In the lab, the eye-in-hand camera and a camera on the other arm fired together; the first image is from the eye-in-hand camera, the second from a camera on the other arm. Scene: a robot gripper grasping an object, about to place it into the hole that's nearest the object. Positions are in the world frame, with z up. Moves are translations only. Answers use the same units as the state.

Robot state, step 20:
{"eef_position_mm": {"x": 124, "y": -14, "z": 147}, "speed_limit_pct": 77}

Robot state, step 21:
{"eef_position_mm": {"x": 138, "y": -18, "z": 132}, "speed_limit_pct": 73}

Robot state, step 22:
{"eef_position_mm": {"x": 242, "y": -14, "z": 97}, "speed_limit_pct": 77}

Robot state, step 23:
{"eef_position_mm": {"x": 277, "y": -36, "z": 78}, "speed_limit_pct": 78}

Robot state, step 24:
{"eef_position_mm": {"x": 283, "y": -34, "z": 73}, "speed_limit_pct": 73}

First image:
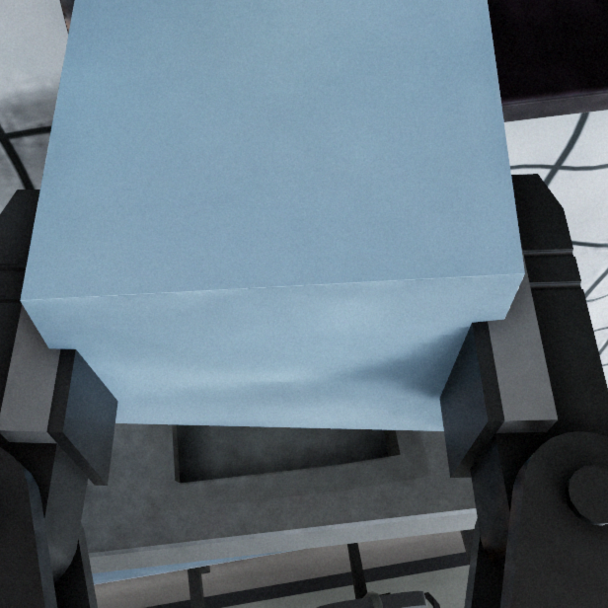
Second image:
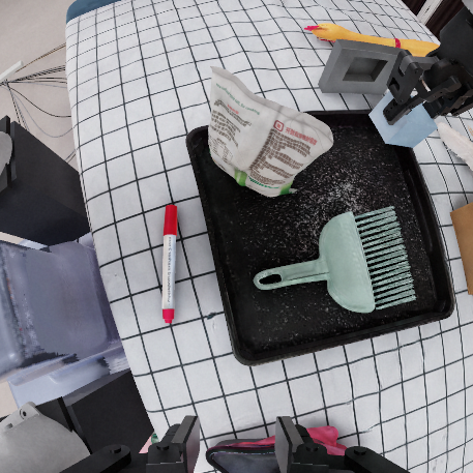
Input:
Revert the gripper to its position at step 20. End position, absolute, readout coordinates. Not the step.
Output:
{"x": 124, "y": -14, "z": 147}
